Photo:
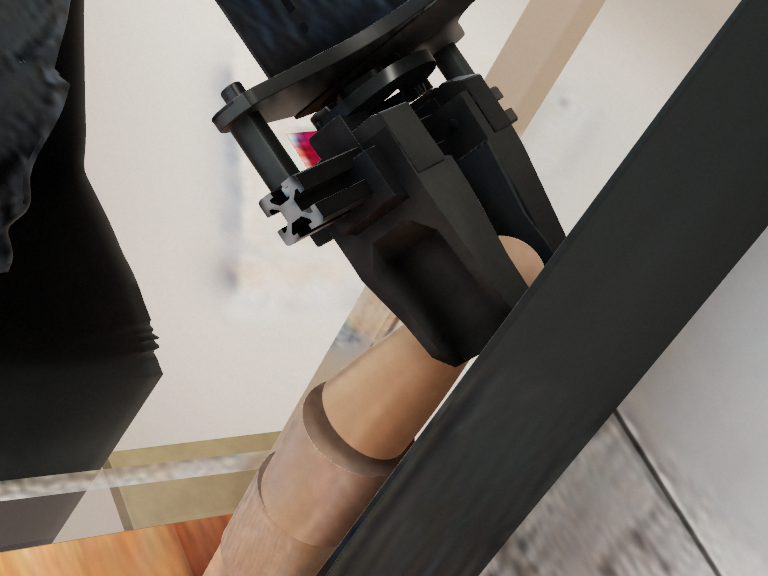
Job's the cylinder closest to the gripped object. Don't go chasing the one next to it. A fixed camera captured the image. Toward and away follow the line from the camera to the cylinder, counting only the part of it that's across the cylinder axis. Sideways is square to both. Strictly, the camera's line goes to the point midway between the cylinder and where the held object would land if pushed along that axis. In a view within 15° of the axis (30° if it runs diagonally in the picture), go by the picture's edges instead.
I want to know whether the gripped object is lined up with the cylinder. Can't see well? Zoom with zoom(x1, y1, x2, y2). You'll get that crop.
zoom(270, 110, 620, 460)
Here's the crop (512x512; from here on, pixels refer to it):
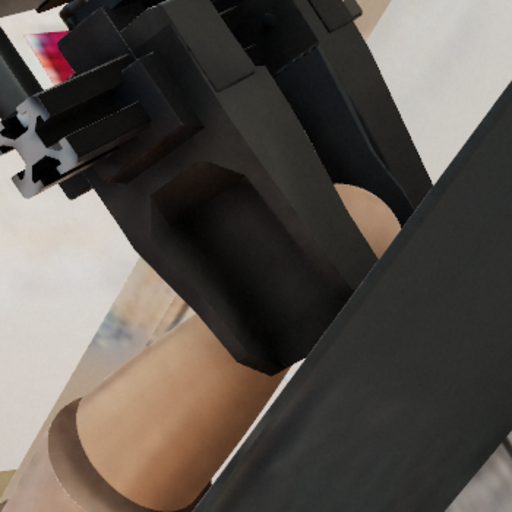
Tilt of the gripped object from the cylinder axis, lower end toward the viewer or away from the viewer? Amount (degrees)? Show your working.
If it were straight, the gripped object would be seen about 45° from end-on
It's seen about 53° from end-on
Its top leans 53 - 45 = 8° away from the viewer, so its lower end points toward the viewer
Final answer: 8° toward
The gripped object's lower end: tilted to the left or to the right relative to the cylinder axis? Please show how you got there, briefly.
Lower end at (138, 448)
50 mm back along its center line: (332, 256)
If it were straight, that would be at (267, 238)
The difference has a component of 65.2 px to the right
At about 6.9 px/mm, that's 65.2 / 6.9 = 9.4 mm
Its top leans asin(9.4 / 50) = 11° that way, so its lower end points to the left
Final answer: left
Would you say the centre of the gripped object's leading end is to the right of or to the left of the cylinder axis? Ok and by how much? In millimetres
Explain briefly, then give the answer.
Lower end at (138, 448), cylinder at (130, 462)
Gap along the axis ≈ 3.4 mm
Pushed straight on, it lands at (130, 461)
Its miss has a component of 0.9 px to the left
Scale that way ≈ 6.21 px/mm
Offset = 0.9 / 6.21 = 0.1 mm
Final answer: 0.1 mm left
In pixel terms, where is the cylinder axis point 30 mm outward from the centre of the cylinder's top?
(204, 343)
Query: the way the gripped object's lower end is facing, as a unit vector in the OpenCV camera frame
[-0.58, 0.61, 0.54]
